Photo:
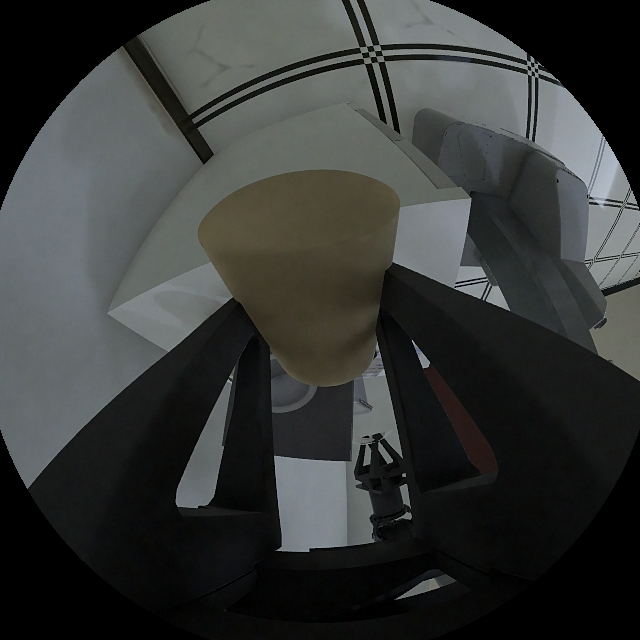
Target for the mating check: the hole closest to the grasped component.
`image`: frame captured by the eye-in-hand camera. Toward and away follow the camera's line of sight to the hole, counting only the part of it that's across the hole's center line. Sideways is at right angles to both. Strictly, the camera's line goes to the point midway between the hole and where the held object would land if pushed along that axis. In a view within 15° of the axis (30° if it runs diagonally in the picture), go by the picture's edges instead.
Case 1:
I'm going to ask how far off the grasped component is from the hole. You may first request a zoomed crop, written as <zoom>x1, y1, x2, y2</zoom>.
<zoom>190, 130, 510, 450</zoom>
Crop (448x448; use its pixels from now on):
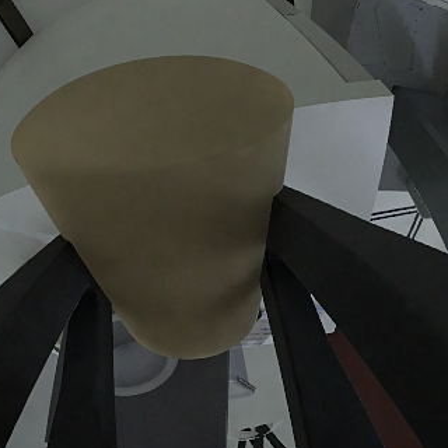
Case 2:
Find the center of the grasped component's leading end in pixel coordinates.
[190, 308]
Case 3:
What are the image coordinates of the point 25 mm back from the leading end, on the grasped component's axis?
[182, 266]
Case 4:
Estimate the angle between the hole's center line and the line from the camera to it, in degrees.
22
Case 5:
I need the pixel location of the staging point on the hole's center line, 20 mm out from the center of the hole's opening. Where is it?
[112, 340]
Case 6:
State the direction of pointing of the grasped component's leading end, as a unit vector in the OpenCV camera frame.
[0.11, 0.53, 0.84]
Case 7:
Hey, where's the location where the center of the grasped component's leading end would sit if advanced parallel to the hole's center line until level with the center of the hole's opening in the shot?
[198, 356]
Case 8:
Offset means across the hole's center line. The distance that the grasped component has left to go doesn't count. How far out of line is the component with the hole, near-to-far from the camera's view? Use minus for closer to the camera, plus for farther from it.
-20.5 mm
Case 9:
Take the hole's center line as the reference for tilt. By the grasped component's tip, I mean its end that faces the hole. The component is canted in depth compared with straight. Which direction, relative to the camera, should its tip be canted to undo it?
Away from the camera
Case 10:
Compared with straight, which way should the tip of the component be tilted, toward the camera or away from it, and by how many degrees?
Away from the camera, 2°
